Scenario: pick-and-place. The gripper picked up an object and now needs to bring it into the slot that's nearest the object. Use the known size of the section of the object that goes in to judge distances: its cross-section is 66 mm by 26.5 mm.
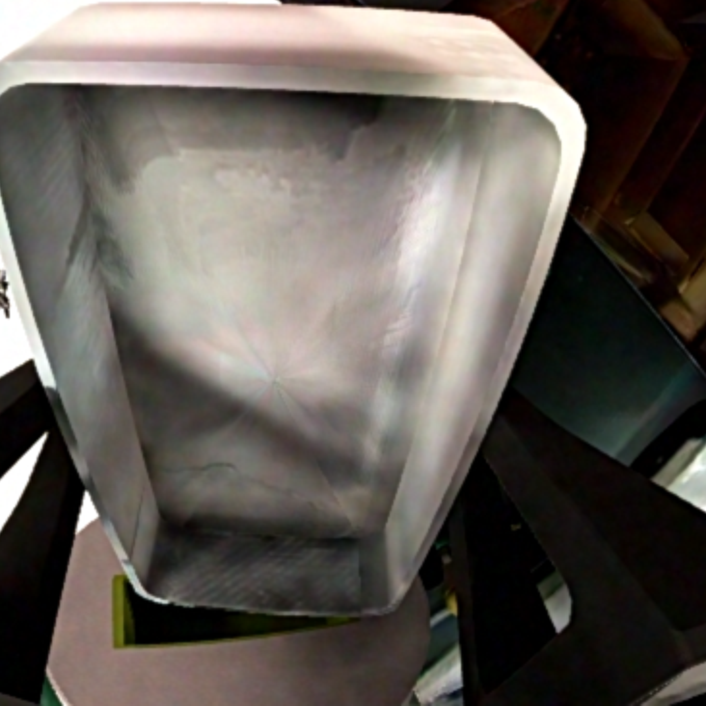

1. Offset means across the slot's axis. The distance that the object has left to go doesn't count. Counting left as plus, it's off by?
-11.1 mm
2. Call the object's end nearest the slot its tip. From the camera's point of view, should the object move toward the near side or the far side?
Toward the far side.
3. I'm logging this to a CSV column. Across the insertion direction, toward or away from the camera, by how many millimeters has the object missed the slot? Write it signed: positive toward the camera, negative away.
9.2
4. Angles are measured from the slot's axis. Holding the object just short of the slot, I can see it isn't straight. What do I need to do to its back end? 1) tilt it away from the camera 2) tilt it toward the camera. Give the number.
1
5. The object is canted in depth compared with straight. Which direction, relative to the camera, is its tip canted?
Away from the camera
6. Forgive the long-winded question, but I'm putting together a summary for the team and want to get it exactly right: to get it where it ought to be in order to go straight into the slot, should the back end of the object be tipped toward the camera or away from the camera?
Away
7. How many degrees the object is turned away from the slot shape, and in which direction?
14° clockwise
